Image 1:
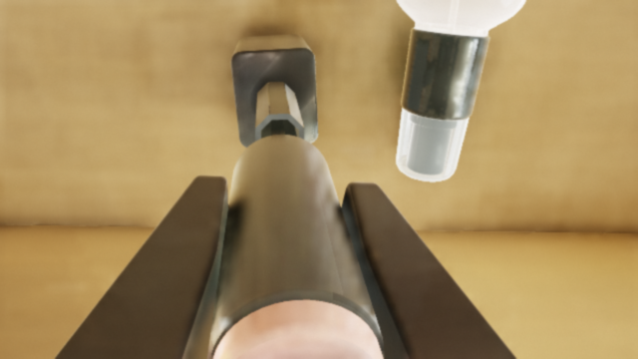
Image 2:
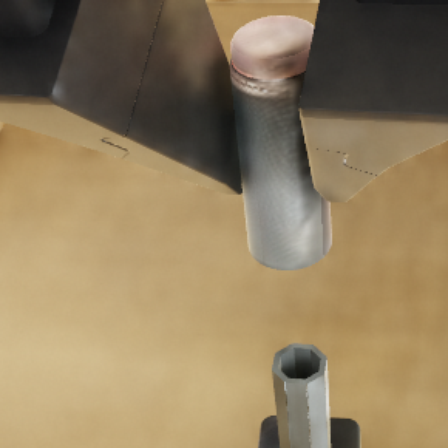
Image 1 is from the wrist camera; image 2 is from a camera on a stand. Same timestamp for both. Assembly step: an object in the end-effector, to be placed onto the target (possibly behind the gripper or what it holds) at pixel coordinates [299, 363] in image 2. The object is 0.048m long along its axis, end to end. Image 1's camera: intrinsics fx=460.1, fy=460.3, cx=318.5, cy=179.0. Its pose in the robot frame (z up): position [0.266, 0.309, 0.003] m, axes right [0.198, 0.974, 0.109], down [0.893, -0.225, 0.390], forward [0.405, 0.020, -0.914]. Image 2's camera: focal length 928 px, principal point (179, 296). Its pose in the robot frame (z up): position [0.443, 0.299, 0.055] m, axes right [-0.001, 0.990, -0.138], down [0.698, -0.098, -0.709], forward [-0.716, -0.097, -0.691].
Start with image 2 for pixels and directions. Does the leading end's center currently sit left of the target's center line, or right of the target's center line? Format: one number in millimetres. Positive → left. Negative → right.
+0.1
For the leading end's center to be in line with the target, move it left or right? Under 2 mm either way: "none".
none
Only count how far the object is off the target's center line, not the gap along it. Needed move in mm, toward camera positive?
3.2 mm
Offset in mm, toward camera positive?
-3.2 mm
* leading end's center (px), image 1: (281, 180)
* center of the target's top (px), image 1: (279, 138)
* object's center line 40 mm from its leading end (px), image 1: (295, 343)
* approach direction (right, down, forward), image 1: [-0.11, -0.39, 0.91]
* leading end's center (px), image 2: (289, 242)
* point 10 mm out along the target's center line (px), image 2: (297, 333)
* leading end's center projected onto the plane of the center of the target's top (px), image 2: (298, 352)
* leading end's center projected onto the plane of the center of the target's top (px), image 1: (276, 125)
